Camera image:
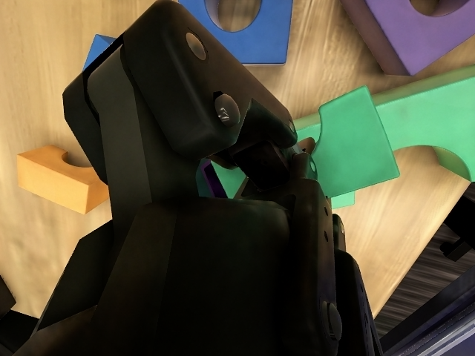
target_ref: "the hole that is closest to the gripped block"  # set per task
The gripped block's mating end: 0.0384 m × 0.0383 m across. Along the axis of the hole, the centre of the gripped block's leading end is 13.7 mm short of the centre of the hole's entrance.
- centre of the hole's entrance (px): [228, 183]
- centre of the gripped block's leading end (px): [236, 181]
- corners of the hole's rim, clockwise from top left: [203, 169], [230, 147], [248, 195], [227, 225]
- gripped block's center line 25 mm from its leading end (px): [274, 167]
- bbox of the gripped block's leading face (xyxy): [207, 147, 259, 224]
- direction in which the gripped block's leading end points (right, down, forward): [-0.83, 0.33, 0.45]
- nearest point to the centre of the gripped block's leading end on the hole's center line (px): [247, 180]
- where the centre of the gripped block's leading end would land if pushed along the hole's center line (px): [217, 185]
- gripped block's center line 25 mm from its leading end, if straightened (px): [276, 174]
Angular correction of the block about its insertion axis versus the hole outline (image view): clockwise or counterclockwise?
counterclockwise
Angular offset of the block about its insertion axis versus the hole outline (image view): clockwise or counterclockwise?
clockwise
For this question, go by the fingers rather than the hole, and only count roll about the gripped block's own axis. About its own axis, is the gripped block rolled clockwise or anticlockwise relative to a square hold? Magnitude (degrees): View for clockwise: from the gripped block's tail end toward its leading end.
clockwise, 10°
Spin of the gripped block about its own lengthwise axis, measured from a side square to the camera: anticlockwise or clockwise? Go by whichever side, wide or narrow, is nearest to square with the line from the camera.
anticlockwise
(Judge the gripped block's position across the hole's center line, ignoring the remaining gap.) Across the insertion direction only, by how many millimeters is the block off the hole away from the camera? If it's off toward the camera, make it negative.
-13.9 mm
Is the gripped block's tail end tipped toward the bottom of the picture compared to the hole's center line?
no
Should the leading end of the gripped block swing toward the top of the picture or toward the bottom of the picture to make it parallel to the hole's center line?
up
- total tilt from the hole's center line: 10°
